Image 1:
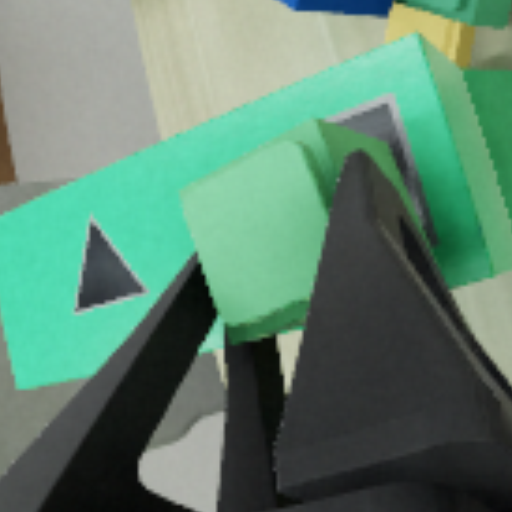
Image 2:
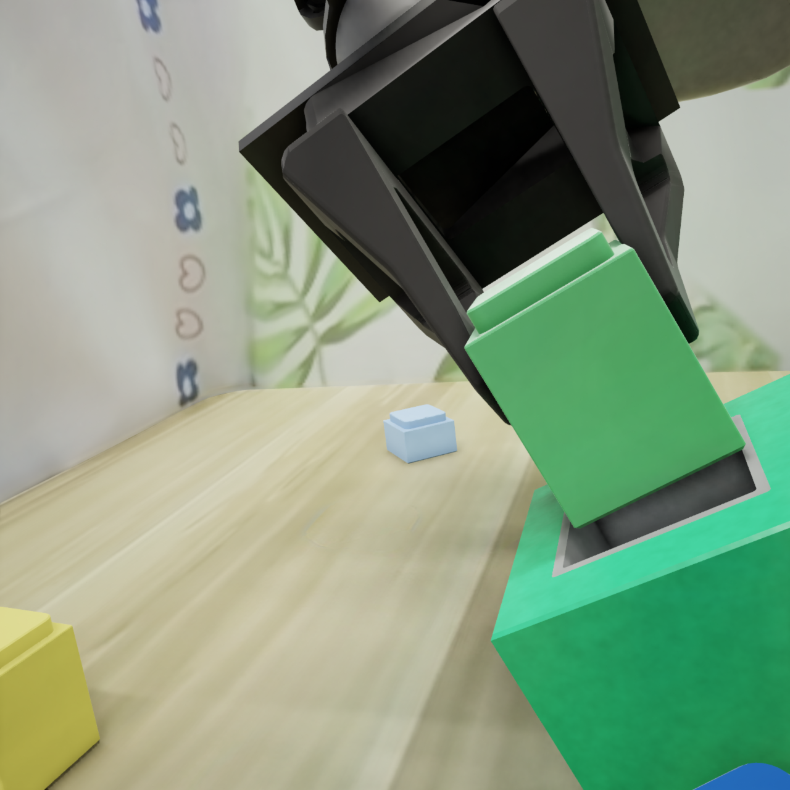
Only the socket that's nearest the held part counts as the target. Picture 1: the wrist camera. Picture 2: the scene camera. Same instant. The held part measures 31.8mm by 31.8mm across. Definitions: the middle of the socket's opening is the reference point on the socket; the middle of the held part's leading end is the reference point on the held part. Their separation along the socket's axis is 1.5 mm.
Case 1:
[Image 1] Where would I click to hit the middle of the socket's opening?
(344, 192)

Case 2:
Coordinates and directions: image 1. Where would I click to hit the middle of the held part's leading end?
(352, 234)

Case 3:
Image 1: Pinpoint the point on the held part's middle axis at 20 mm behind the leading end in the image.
(315, 234)

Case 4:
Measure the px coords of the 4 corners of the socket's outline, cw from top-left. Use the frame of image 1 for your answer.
(267, 149), (388, 101), (429, 240), (301, 278)

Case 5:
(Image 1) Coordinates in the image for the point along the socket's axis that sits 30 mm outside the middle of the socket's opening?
(282, 185)

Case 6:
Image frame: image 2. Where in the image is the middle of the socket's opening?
(652, 490)

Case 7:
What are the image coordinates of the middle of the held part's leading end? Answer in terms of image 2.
(647, 462)

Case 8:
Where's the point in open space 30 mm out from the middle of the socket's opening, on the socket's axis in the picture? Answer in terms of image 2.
(568, 346)

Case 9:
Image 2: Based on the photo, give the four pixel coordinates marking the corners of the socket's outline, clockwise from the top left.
(575, 490), (731, 420), (757, 490), (562, 568)

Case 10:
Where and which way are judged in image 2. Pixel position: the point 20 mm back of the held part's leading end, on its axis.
(595, 373)

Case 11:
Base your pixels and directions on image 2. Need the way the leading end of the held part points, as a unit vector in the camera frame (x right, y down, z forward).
[0.53, 0.84, 0.10]

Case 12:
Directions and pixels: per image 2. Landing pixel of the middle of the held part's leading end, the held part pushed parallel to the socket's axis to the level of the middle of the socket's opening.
(651, 468)

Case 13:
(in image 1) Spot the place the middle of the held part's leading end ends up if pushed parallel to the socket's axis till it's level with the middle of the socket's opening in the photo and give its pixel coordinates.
(355, 233)

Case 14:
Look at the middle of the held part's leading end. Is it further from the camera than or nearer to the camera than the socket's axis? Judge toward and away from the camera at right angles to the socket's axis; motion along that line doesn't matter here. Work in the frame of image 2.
further

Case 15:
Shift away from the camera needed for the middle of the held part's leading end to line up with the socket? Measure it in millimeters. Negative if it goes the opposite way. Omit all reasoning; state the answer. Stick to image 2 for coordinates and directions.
-10

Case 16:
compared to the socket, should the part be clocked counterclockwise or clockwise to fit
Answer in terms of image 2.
clockwise

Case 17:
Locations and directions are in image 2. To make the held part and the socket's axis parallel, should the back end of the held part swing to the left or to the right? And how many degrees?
1° right

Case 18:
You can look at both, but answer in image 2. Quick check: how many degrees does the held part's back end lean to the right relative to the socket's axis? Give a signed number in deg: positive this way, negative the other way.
-1

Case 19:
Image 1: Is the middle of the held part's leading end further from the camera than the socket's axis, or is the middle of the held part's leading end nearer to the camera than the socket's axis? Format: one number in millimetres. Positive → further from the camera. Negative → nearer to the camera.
-3
